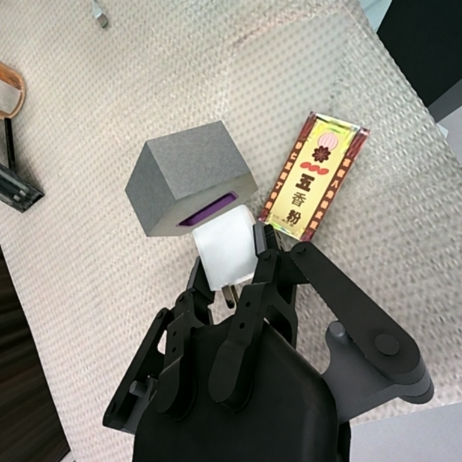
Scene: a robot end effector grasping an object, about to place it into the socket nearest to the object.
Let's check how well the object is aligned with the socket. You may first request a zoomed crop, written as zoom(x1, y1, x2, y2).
zoom(140, 150, 300, 310)
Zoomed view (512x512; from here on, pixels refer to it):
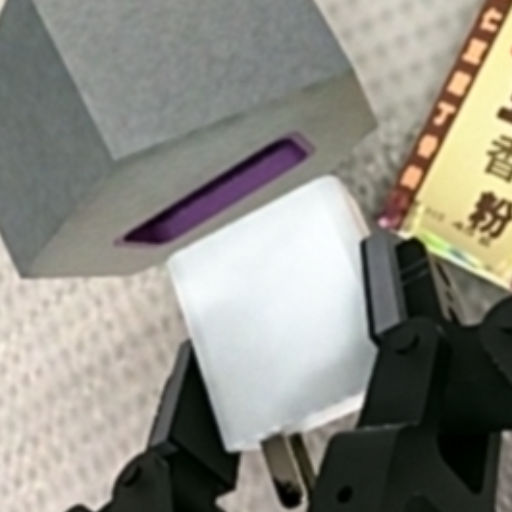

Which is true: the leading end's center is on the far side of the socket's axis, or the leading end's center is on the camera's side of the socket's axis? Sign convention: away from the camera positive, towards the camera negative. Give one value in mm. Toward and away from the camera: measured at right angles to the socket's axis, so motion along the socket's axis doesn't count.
0

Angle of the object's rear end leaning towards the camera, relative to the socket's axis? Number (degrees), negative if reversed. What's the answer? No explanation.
14

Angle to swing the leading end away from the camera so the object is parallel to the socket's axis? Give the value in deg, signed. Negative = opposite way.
-14

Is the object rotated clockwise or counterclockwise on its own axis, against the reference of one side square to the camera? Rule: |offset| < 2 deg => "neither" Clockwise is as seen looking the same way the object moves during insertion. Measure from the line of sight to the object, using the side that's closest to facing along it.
counterclockwise

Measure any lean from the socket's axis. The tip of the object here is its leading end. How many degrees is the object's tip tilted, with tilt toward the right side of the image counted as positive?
7°

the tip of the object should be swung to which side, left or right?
left

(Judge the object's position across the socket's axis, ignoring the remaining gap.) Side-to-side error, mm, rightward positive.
6 mm

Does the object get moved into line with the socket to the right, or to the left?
left

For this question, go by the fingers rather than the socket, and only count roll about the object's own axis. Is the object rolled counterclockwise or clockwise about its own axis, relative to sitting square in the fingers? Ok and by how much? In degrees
clockwise, 10 deg

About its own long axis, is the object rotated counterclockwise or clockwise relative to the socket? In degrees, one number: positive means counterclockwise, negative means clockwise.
-1
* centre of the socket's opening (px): (218,196)
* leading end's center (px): (263,231)
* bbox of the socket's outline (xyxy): [115, 134, 311, 245]
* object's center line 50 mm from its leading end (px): (333,410)
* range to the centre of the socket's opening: 16.6 cm
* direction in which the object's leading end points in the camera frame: [-0.34, -0.87, 0.36]
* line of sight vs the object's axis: 66 deg
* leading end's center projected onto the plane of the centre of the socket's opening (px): (239,185)
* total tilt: 15 deg
